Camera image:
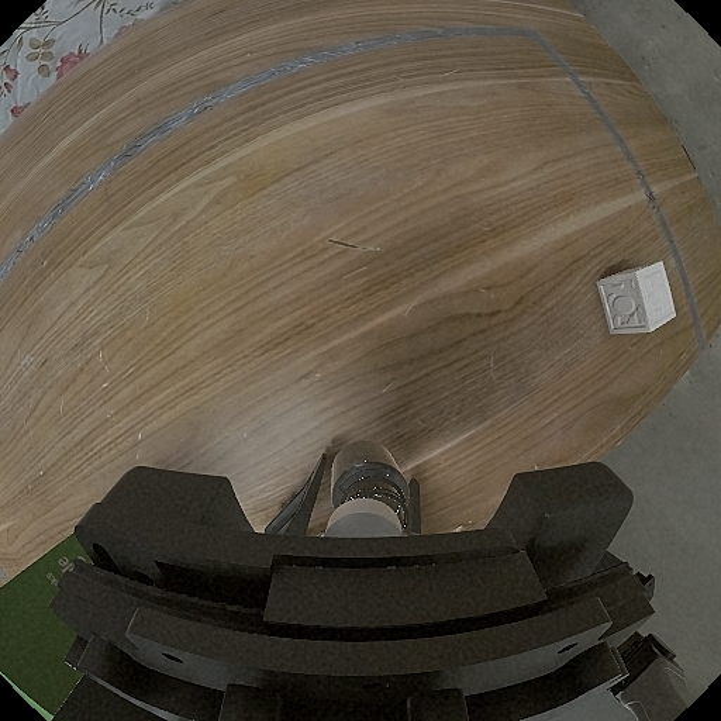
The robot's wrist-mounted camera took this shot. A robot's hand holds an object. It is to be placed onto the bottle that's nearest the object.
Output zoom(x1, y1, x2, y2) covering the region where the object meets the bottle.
zoom(260, 440, 430, 610)
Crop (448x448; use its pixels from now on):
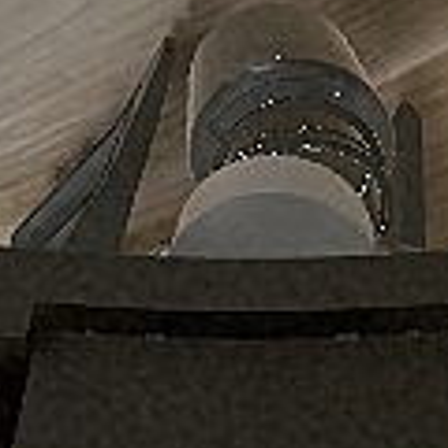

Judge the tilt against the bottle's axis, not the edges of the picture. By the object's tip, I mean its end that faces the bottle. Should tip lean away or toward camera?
toward

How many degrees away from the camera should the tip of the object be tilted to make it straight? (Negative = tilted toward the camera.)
-7°

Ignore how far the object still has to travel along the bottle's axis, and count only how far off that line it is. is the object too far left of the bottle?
yes

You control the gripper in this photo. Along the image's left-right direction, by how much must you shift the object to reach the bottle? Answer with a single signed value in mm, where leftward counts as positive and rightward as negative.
-7.5 mm

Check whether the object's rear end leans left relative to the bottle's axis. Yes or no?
yes

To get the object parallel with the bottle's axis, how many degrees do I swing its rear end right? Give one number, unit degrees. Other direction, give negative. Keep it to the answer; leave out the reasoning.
+5

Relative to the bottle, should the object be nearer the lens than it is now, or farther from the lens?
Nearer

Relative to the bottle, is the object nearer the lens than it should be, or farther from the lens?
Farther
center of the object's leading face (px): [274, 242]
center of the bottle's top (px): [309, 216]
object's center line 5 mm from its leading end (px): [274, 253]
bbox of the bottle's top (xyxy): [222, 141, 393, 284]
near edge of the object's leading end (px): [256, 155]
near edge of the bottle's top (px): [293, 143]
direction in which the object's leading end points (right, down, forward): [0.04, 0.07, 1.00]
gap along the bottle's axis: 3.7 mm
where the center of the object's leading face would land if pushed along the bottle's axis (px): [273, 233]
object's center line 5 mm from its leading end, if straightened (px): [277, 256]
